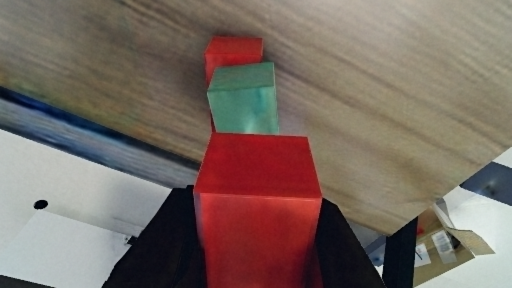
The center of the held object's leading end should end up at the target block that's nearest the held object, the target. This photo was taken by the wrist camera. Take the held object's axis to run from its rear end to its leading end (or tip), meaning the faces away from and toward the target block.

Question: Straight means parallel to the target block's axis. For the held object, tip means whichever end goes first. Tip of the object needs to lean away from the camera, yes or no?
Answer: No

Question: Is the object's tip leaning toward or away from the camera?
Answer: It's leaning away from the camera.

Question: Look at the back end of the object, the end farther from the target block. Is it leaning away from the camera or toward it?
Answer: Toward it

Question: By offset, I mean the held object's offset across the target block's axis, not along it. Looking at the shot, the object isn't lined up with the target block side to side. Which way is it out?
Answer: Right

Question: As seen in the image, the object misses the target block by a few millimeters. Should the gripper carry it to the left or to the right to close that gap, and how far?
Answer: To the left, 4.8 mm

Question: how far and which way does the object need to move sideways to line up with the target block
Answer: 4.8 mm left

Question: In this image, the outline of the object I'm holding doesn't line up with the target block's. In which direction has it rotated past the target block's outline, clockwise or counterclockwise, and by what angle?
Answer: Clockwise, 9°.

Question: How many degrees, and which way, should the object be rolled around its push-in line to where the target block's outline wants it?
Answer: 9° counterclockwise.

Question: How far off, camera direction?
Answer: 3.0 mm too close to the camera.

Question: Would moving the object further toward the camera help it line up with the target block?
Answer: No
